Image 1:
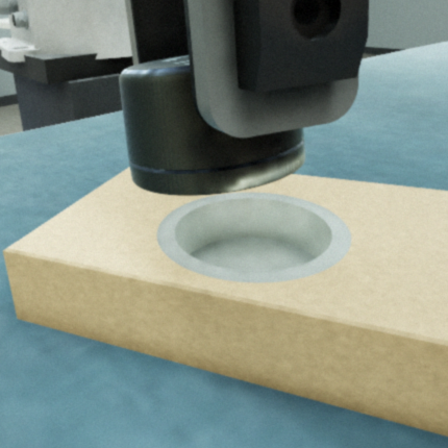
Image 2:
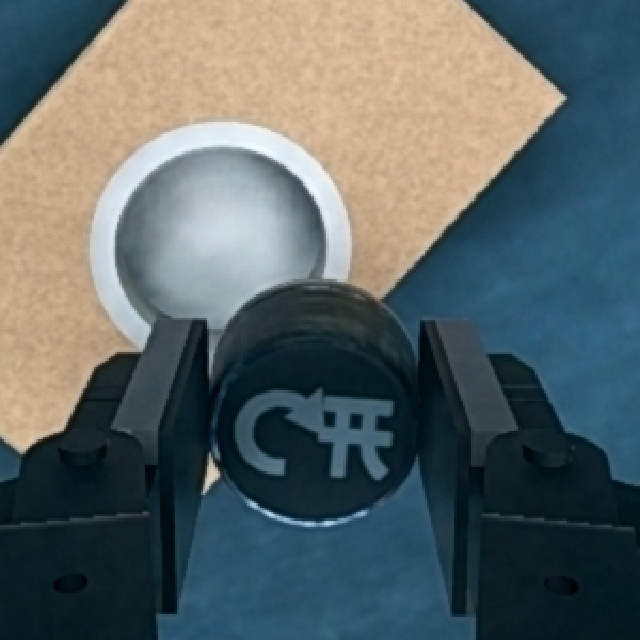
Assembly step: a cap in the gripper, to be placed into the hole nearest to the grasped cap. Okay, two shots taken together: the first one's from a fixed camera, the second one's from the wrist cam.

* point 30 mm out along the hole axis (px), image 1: [253, 98]
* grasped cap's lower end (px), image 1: [217, 166]
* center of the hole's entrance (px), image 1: [251, 229]
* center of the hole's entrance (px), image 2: [221, 250]
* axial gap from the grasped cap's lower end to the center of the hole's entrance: 21.7 mm
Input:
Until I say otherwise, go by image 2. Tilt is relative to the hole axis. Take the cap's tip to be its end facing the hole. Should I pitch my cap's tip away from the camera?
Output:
Yes.
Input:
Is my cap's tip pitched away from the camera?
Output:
No.
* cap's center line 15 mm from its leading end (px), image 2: [313, 420]
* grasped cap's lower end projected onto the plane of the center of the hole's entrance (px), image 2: [302, 325]
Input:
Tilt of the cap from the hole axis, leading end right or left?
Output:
right
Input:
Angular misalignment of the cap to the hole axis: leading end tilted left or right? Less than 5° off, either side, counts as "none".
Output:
right
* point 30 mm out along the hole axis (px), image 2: [224, 307]
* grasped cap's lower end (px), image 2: [314, 373]
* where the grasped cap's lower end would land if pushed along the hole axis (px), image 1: [219, 271]
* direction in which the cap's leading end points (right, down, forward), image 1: [0.13, 0.94, 0.32]
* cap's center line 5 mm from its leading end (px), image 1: [214, 139]
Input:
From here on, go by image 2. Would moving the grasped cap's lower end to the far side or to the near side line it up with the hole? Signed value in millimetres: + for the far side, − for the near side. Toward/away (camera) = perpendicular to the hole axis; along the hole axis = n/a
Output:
-15.2
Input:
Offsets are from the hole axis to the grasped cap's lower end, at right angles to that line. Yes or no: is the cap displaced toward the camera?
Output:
No
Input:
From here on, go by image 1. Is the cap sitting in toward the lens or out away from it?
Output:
in
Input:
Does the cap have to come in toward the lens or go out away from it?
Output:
out
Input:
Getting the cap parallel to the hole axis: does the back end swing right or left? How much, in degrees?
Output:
right, 6°
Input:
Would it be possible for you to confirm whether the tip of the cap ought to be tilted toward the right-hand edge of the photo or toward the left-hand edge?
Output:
It ought to be tilted toward the left-hand edge.
